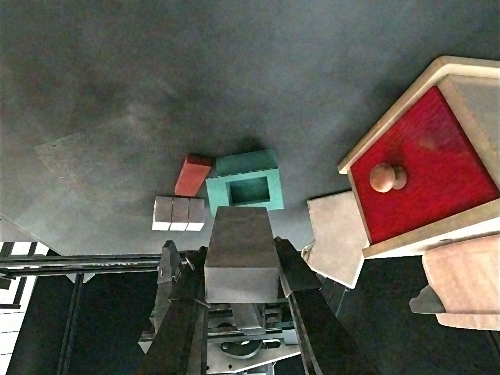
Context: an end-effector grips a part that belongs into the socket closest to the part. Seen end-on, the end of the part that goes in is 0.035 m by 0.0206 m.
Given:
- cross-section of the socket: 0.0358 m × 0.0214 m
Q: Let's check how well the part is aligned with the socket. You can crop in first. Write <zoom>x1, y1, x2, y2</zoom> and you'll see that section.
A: <zoom>140, 130, 300, 290</zoom>
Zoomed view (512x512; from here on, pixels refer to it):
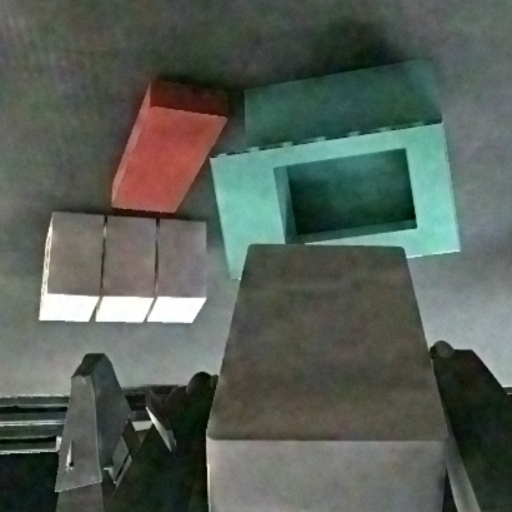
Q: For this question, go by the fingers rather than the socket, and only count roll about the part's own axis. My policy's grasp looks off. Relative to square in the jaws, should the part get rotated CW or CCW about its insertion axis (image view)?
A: CCW
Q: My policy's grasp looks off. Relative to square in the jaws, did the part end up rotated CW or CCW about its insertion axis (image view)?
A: CW
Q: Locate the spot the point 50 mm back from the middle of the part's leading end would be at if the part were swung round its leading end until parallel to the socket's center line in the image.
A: [280, 357]
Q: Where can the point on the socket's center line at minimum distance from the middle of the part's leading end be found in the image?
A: [328, 213]
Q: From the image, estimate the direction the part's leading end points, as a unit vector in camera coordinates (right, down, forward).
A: [-0.03, -0.33, 0.94]
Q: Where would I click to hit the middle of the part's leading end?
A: [325, 285]
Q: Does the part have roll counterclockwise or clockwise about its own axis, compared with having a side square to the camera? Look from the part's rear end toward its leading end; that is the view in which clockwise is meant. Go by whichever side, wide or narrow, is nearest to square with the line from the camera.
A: Clockwise
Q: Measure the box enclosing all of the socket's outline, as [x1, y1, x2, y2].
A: [272, 147, 417, 246]
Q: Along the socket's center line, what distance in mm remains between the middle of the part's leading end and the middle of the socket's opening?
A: Hard to tell when looking along the axis: roughly 17 to 38 mm. A look from the side would settle it.
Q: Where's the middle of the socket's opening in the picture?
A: [344, 197]
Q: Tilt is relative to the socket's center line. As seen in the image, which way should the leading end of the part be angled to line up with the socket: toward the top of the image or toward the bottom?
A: bottom
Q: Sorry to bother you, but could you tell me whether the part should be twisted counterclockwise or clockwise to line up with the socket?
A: Counterclockwise
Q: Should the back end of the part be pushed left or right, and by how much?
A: Left, 8°
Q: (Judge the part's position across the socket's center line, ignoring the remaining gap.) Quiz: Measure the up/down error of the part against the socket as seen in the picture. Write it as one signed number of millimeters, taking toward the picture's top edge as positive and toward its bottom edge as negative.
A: -16.7 mm
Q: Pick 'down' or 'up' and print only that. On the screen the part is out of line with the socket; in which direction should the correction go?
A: up
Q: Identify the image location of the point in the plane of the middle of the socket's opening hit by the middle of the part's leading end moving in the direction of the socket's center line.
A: [341, 259]
